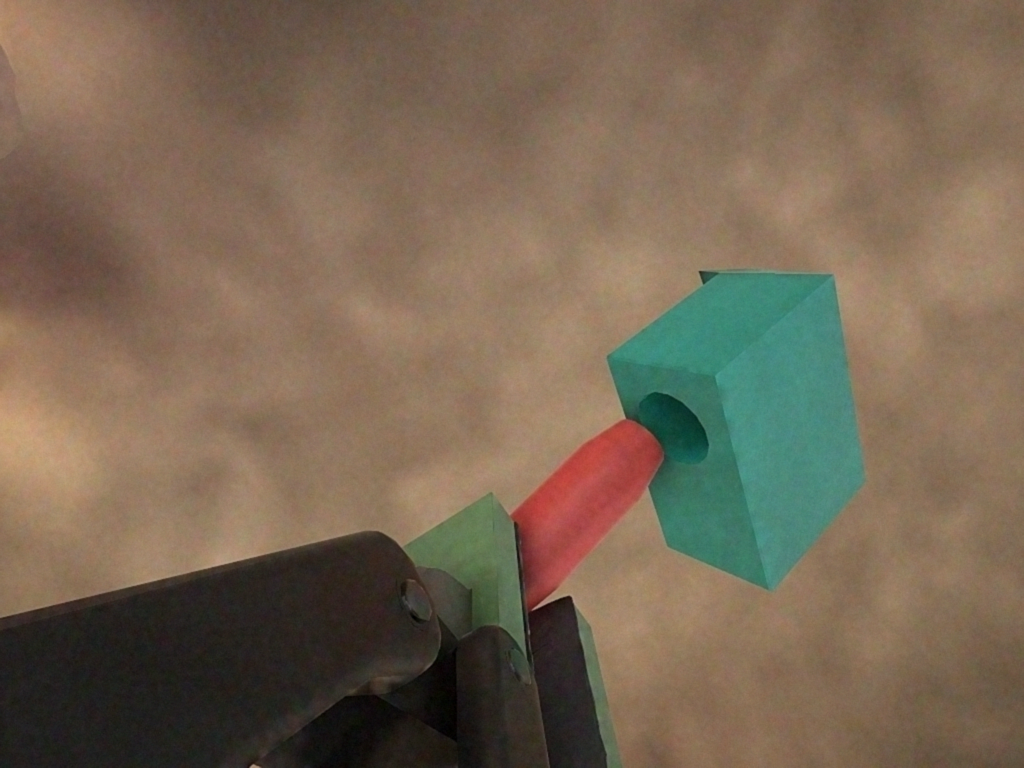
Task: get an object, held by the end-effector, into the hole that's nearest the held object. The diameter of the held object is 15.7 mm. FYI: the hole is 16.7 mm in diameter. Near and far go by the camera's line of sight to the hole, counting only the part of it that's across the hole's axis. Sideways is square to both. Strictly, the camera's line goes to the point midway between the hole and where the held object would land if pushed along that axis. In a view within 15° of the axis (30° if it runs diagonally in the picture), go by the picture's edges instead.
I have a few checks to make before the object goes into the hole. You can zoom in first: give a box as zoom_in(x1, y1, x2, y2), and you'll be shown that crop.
zoom_in(480, 330, 790, 640)
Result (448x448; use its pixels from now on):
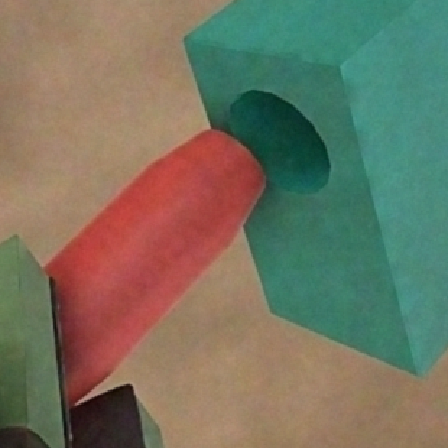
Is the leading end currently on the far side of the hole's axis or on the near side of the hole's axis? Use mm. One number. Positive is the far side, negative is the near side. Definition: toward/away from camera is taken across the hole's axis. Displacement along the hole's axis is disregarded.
8
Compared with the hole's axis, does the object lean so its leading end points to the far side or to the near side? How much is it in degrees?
near side, 6.7 degrees
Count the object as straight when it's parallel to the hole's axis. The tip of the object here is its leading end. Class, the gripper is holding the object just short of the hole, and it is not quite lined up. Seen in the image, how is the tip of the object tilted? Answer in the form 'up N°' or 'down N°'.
up 4.7°
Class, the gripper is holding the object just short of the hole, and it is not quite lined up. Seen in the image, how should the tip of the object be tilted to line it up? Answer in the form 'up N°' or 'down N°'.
down 4.7°
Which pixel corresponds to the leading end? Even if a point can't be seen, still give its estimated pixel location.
(231, 160)
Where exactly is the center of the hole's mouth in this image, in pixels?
(277, 142)
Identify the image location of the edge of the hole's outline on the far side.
(251, 165)
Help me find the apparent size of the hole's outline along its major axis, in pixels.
127 px
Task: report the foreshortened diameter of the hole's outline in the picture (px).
72 px
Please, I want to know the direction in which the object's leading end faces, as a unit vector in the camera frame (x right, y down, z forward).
[0.70, -0.62, 0.37]
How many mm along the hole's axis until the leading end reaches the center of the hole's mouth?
2 mm
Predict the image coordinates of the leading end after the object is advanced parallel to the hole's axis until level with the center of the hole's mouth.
(242, 152)
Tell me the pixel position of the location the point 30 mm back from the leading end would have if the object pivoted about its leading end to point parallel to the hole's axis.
(82, 288)
